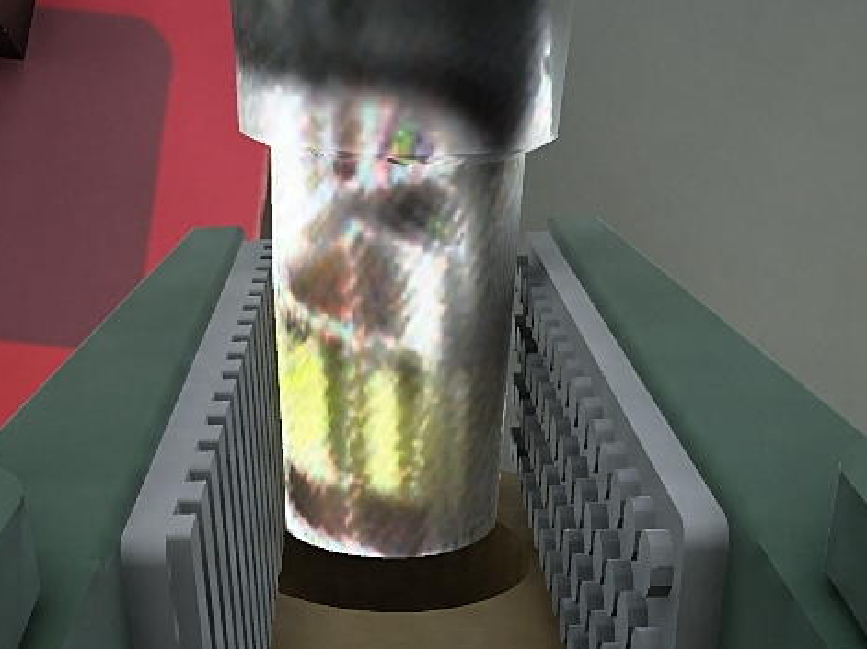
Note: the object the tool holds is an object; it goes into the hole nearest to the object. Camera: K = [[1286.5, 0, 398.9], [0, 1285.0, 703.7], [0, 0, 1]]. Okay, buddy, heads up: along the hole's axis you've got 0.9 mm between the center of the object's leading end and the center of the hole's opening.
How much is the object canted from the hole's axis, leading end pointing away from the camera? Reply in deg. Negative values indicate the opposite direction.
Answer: 0.9

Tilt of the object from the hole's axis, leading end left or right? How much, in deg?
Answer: right, 0.6 degrees

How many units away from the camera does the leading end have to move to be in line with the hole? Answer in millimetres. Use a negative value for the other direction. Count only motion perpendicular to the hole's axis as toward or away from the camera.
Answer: -6.3

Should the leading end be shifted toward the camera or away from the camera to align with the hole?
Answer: toward

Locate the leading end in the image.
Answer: (387, 513)

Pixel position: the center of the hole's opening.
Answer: (381, 548)

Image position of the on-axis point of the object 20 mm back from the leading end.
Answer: (392, 293)

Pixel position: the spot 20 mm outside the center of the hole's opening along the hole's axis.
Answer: (389, 319)

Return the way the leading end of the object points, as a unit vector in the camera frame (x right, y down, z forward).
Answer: [-0.03, 0.87, 0.50]

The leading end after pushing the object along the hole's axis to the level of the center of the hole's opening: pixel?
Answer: (386, 522)
